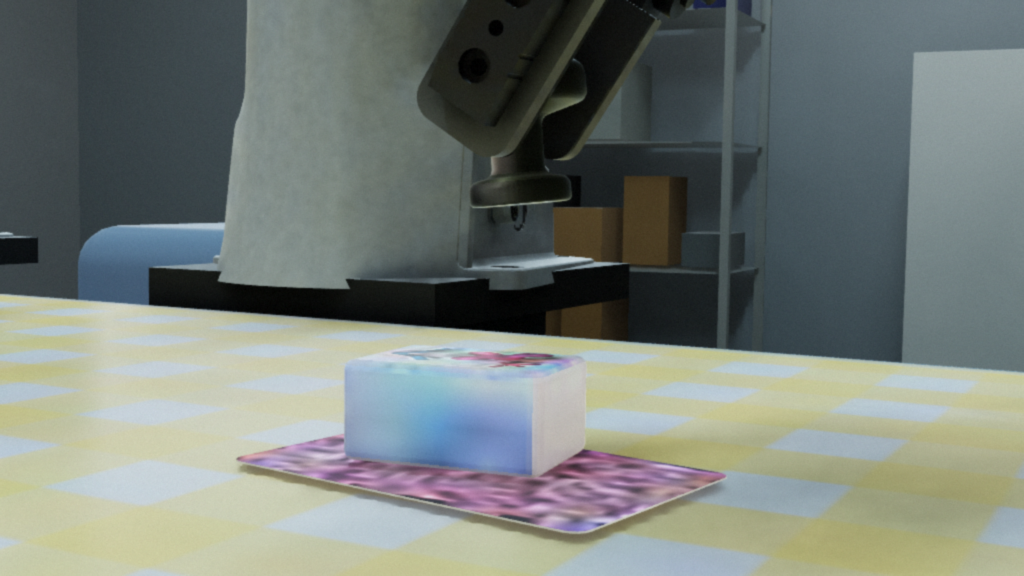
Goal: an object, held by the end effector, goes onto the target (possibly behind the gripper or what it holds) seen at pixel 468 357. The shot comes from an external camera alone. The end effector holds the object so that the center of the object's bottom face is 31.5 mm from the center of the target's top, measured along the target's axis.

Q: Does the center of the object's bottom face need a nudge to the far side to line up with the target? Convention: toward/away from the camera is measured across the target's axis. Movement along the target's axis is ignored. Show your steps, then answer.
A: Lower end at (521, 204), target at (468, 357)
Gap along the axis ≈ 31.5 mm
Pushed straight on, it lands at (518, 355)
Its miss has a component of 2.7 px to the far side
Scale that way ≈ 0.64 px/mm
Offset = 2.7 / 0.64 = 4.2 mm
Answer: No

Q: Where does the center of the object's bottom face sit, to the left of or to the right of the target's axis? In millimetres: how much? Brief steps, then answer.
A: Lower end at (521, 204), target at (468, 357)
Gap along the axis ≈ 31.5 mm
Pushed straight on, it lands at (518, 355)
Its miss has a component of 50.6 px right
Scale that way ≈ 4.82 px/mm
Offset = 50.6 / 4.82 = 10.5 mm
Answer: Right, 10.5 mm

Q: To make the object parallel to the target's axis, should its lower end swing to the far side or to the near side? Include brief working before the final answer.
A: If it were straight, the object would be seen about 89° from end-on
It's seen about 91° from end-on
Its back end leans 91 - 89 = 2° to the far side, so its lower end points to the near side
Answer: Far side

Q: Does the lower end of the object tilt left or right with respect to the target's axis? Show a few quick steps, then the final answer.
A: Lower end at (521, 204)
10 mm back along its center line: (517, 155)
If it were straight, that would be at (521, 155)
The difference has a component of 4.7 px left
At about 4.83 px/mm, that's 4.7 / 4.83 = 1.0 mm
Its back end leans asin(1.0 / 10) = 6° that way, so its lower end points right
Answer: Right
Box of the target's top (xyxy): [341, 343, 589, 373]
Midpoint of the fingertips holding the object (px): (511, 109)
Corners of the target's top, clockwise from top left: (341, 359), (408, 343), (589, 354), (539, 373)
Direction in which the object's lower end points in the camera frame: [0.08, 1.00, 0.05]
